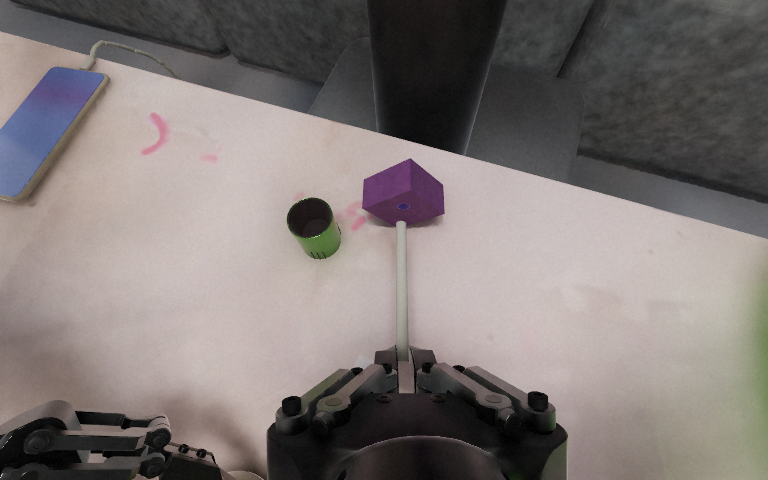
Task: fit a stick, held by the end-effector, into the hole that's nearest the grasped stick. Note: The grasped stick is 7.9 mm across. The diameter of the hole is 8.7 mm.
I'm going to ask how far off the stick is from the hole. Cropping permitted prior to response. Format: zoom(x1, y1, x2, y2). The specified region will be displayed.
zoom(350, 180, 450, 280)
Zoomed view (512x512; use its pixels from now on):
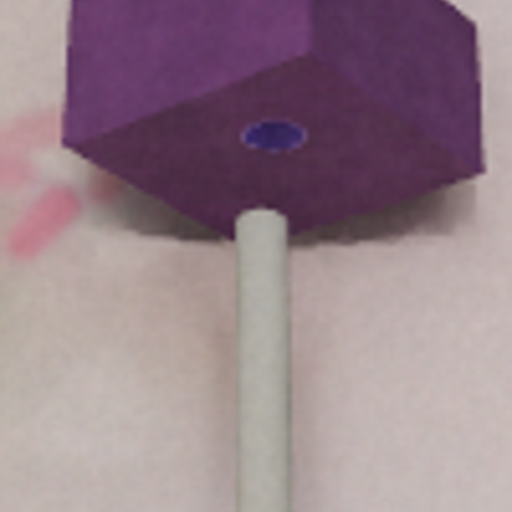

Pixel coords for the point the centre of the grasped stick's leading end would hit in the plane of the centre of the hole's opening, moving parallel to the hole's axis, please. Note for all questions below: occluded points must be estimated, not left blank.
x=262, y=146

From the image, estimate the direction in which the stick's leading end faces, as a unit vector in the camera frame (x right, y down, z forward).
[0.02, -0.84, 0.54]

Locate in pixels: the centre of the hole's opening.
x=274, y=136

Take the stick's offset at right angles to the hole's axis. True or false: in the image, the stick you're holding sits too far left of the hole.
True

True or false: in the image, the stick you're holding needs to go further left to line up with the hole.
False

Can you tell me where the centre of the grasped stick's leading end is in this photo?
x=261, y=222

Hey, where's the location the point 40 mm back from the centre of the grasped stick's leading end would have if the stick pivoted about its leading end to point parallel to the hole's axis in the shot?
x=260, y=476

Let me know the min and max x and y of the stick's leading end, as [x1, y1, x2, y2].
[235, 206, 288, 237]

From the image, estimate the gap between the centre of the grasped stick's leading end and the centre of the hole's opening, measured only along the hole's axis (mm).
13 mm

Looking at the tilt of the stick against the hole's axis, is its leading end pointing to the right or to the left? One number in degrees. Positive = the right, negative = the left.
-1

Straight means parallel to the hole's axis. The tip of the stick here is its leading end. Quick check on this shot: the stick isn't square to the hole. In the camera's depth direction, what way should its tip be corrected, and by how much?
Toward the camera, 9°

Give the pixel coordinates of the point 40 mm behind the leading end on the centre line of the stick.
x=263, y=458

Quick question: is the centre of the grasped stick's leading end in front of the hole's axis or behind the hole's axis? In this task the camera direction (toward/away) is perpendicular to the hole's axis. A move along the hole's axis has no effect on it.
behind

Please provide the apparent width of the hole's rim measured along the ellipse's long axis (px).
58 px

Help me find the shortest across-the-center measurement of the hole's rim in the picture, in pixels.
28 px

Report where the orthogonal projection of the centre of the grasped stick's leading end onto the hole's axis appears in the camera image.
x=274, y=212

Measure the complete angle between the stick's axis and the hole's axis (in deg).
9°

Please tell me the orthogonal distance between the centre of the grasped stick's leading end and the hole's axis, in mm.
4 mm
